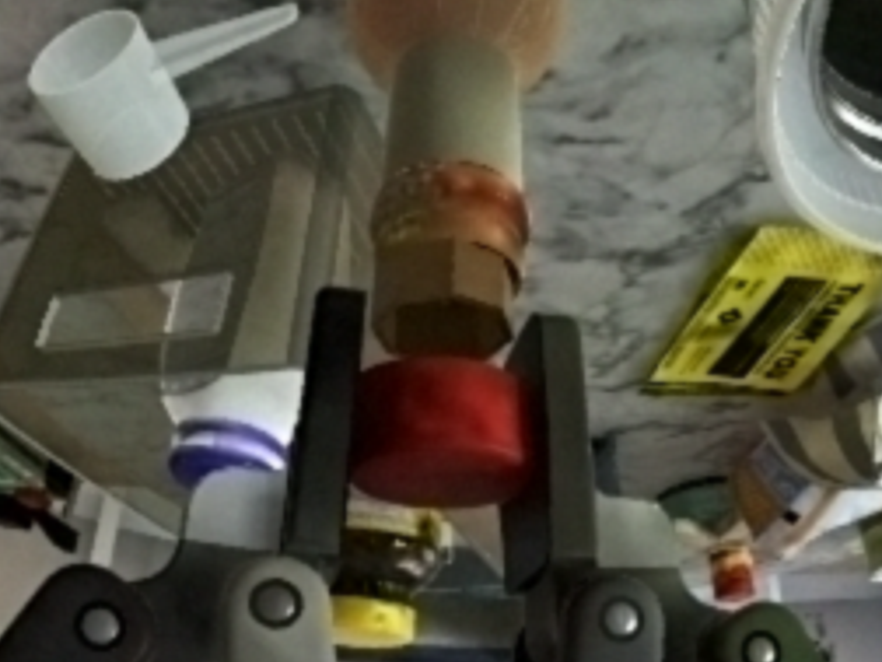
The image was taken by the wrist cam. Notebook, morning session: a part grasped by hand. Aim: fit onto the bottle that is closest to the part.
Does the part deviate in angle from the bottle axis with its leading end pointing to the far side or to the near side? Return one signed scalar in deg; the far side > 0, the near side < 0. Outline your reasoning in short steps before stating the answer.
Leading end at (436, 397)
10 mm back along its center line: (432, 461)
If it were straight, that would be at (433, 461)
The difference has a component of 0.1 px to the near side
At about 2.83 px/mm, that's 0.1 / 2.83 = 0.0 mm
Its rear end leans asin(0.0 / 10) = 0° that way
Final answer: 0
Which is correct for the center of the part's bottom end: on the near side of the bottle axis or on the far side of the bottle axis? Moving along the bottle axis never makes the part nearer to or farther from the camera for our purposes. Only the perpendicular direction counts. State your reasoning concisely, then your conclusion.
Leading end at (436, 397), bottle at (441, 332)
Gap along the axis ≈ 9.4 mm
Pushed straight on, it lands at (438, 342)
Its miss has a component of 9.5 px to the far side
Scale that way ≈ 3.57 px/mm
Offset = 9.5 / 3.57 = 2.7 mm
Final answer: Far side
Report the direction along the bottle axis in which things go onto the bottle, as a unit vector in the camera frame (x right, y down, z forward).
[0.02, -0.70, 0.71]
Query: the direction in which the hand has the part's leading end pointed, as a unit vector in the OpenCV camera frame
[0.03, -0.70, 0.71]
